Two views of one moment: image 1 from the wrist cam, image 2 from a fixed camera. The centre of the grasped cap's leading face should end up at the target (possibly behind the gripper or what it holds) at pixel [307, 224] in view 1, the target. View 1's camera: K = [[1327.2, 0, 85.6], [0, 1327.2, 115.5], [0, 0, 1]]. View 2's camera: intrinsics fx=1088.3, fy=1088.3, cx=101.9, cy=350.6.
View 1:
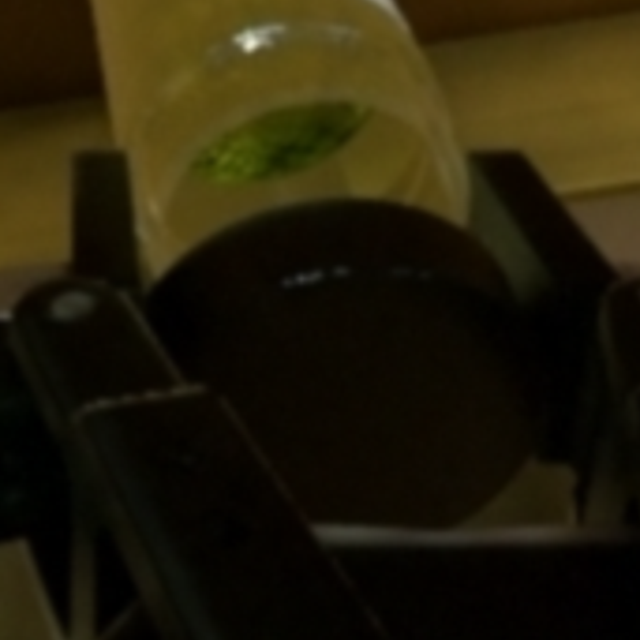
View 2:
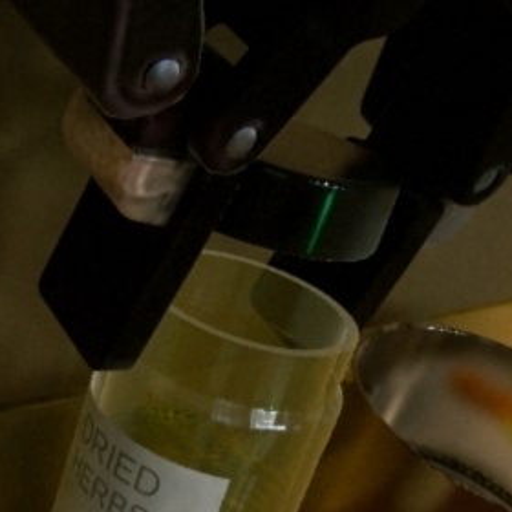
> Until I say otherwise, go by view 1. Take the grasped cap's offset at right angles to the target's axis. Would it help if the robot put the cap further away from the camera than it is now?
No

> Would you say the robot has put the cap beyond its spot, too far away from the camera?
Yes

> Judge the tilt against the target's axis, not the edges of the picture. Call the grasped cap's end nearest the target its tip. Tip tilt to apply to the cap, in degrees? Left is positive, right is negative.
+2°

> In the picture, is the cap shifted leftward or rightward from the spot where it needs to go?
It's shifted leftward.

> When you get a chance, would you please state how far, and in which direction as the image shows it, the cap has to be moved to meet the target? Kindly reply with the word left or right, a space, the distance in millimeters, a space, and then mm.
right 3 mm
